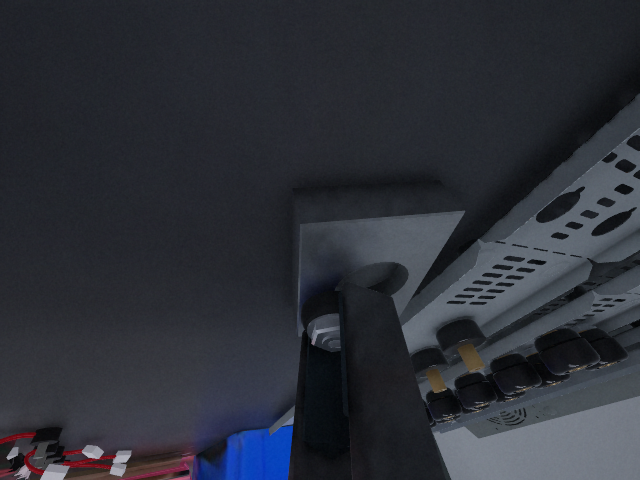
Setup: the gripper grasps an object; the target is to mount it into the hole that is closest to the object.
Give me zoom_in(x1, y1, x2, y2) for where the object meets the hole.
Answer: zoom_in(200, 200, 430, 430)
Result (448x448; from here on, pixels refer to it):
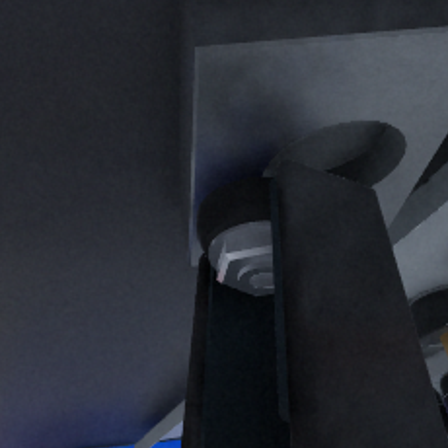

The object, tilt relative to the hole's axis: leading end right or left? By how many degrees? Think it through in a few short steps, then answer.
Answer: Leading end at [262, 217]
10 mm back along its center line: [264, 258]
If it were straight, that would be at [273, 259]
The difference has a component of 7.3 px left
At about 4.69 px/mm, that's 7.3 / 4.69 = 1.6 mm
Its tail end leans asin(1.6 / 10) = 9° that way, so its leading end points right
So: right, 9°

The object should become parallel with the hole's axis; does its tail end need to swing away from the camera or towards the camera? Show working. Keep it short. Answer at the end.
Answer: Leading end at [262, 217]
10 mm back along its center line: [264, 258]
If it were straight, that would be at [273, 259]
The difference has a component of 2.7 px towards the camera
At about 1.88 px/mm, that's 2.7 / 1.88 = 1.4 mm
Its tail end leans asin(1.4 / 10) = 8° that way, so its leading end points away from the camera
So: away

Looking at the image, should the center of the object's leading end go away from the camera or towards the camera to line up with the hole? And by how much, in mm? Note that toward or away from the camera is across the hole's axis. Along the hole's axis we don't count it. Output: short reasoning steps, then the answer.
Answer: Leading end at [262, 217], hole at [334, 167]
Gap along the axis ≈ 4.3 mm
Pushed straight in, it lands at [258, 200]
Its miss has a component of 9.1 px away from the camera
Scale that way ≈ 2.13 px/mm
Offset = 9.1 / 2.13 = 4.3 mm
So: towards, 4.3 mm

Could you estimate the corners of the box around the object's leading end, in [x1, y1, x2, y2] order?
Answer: [197, 177, 328, 250]

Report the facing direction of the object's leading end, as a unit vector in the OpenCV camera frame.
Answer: [-0.01, -0.67, 0.74]

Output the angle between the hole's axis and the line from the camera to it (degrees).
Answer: 61°

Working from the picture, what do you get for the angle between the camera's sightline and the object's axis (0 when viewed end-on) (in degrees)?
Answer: 57°

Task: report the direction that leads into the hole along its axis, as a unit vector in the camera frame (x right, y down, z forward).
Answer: [-0.20, -0.73, 0.66]
